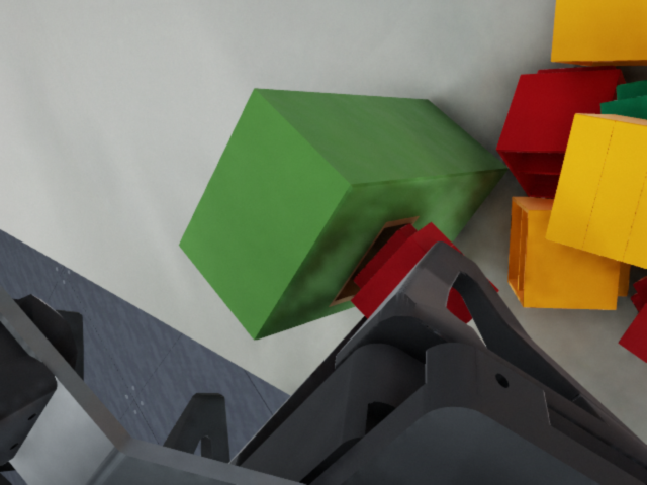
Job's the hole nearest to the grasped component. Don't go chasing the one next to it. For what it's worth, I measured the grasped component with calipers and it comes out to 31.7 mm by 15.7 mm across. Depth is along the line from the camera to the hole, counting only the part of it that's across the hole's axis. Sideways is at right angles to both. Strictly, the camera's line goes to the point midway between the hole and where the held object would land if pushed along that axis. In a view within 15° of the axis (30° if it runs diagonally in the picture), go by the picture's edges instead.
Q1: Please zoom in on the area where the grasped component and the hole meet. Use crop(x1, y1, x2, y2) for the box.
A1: crop(260, 130, 470, 340)
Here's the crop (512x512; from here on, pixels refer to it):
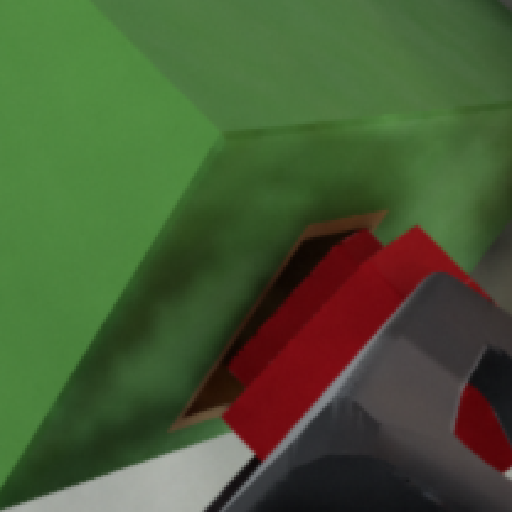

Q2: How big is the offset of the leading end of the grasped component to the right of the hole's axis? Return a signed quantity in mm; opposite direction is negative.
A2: 3.8

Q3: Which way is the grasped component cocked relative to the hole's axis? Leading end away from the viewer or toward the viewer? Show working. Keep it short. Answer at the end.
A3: If it were straight, the grasped component would be seen about 70° from end-on
It's seen about 84° from end-on
Its tail end leans 84 - 70 = 14° away from the viewer, so its leading end points toward the viewer
So: Toward

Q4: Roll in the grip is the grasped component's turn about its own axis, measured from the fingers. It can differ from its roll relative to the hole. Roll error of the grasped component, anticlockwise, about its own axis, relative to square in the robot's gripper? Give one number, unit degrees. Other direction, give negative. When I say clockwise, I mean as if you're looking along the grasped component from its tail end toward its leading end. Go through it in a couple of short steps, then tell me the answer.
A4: Across its leading end, its midline runs from [239, 356] to [350, 233]
Square in the fingers, that would run from [236, 358] to [353, 231]
So it's rolled about 4° anticlockwise
So: 4

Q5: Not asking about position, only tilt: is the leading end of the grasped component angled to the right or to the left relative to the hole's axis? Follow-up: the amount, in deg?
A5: 0°

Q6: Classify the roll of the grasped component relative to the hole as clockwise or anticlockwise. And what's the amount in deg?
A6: 2° anticlockwise

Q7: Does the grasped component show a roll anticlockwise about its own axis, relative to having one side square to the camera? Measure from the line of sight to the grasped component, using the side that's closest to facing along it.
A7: Yes

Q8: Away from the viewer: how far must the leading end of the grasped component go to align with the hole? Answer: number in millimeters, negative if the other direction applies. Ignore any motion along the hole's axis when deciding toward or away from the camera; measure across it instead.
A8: 10.9

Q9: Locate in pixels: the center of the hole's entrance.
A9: [276, 322]

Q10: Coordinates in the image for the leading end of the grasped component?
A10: [293, 296]

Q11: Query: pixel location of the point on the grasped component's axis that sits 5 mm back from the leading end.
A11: [320, 325]

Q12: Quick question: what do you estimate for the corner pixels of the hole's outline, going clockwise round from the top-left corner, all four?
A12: [303, 239], [373, 225], [253, 395], [182, 418]

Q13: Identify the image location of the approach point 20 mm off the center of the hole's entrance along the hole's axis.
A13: [377, 428]

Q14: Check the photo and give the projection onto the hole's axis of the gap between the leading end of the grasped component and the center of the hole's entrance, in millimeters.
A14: 2.9

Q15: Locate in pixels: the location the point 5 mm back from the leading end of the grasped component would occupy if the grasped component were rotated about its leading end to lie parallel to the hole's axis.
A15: [319, 323]

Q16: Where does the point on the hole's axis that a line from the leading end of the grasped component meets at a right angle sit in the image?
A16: [291, 337]

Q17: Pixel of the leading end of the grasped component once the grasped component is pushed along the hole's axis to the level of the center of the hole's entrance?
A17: [278, 281]
